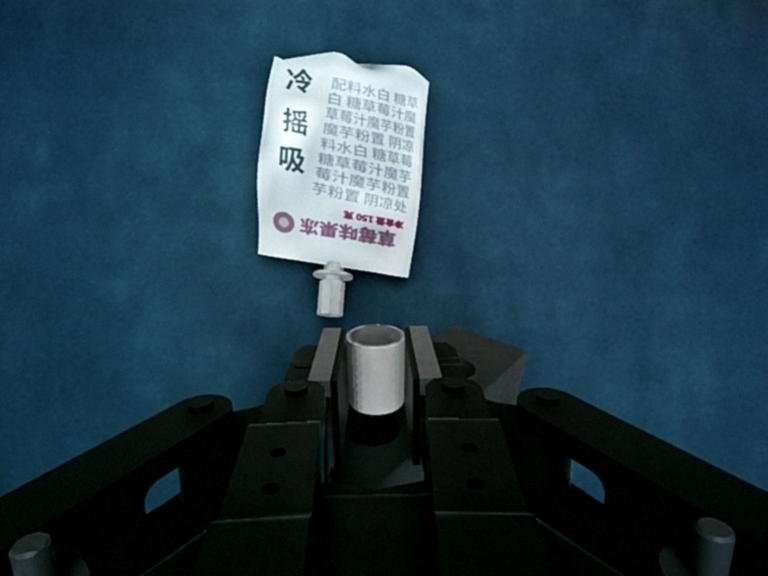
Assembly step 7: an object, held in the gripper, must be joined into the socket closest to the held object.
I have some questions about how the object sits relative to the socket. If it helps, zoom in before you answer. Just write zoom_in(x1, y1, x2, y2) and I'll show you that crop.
zoom_in(290, 310, 470, 490)
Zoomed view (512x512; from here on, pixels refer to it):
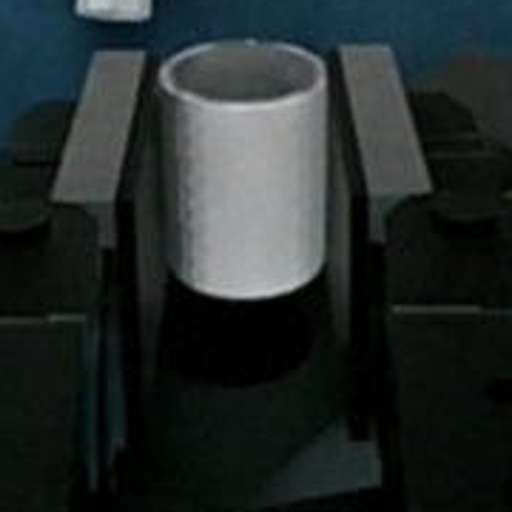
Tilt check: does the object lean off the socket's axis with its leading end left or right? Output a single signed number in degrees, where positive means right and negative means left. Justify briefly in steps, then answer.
Leading end at (245, 258)
20 mm back along its center line: (243, 75)
If it were straight, that would be at (269, 79)
The difference has a component of 25.8 px left
At about 10.39 px/mm, that's 25.8 / 10.39 = 2.5 mm
Its rear end leans asin(2.5 / 20) = 7° that way, so its leading end points right
=> 7
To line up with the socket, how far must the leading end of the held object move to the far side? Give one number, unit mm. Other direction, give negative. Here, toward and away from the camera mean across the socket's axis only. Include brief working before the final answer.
Leading end at (245, 258), socket at (220, 328)
Gap along the axis ≈ 10.4 mm
Pushed straight in, it lands at (234, 346)
Its miss has a component of 16.3 px to the near side
Scale that way ≈ 5.57 px/mm
Offset = 16.3 / 5.57 = 2.9 mm
=> 2.9
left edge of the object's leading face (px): (168, 257)
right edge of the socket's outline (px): (314, 340)
